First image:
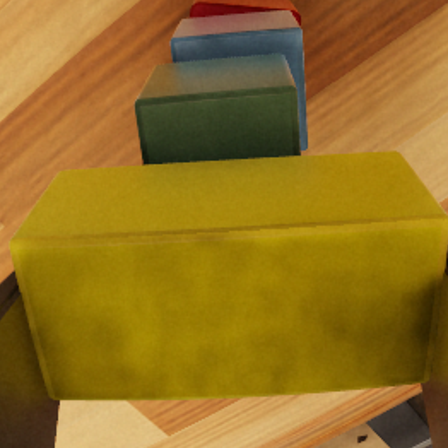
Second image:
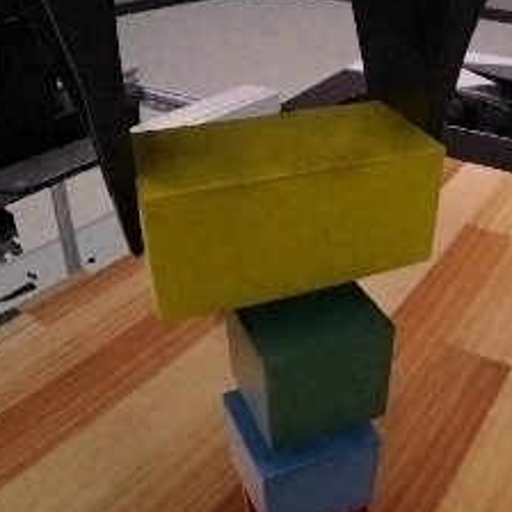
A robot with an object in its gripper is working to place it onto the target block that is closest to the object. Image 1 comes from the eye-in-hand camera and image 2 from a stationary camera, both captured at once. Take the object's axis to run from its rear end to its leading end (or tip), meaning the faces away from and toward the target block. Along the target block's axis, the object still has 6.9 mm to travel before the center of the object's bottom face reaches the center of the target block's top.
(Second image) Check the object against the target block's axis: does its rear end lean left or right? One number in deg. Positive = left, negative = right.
0
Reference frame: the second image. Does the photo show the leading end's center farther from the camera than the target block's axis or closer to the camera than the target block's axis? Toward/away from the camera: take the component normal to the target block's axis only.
Farther
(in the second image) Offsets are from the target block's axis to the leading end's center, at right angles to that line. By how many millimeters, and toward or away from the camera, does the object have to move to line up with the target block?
8.5 mm toward the camera.
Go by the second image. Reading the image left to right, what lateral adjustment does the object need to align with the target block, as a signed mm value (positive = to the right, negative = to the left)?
+4.6 mm
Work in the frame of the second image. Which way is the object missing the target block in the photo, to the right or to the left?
It's missing it to the left.
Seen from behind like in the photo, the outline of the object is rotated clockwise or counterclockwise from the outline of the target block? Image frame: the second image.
clockwise
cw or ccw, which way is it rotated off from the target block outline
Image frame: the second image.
cw
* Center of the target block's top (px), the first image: [222, 170]
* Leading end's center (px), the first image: [232, 233]
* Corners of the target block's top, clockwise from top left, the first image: [133, 102], [296, 87], [304, 232], [156, 244]
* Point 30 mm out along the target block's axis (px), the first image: [218, 254]
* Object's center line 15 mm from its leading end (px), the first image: [232, 275]
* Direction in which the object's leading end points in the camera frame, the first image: [0.01, -0.38, 0.93]
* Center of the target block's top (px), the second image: [304, 304]
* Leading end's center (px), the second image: [282, 256]
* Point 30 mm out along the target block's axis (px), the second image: [304, 178]
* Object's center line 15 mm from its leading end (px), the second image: [282, 197]
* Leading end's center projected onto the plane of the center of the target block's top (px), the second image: [283, 281]
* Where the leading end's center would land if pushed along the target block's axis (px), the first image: [233, 216]
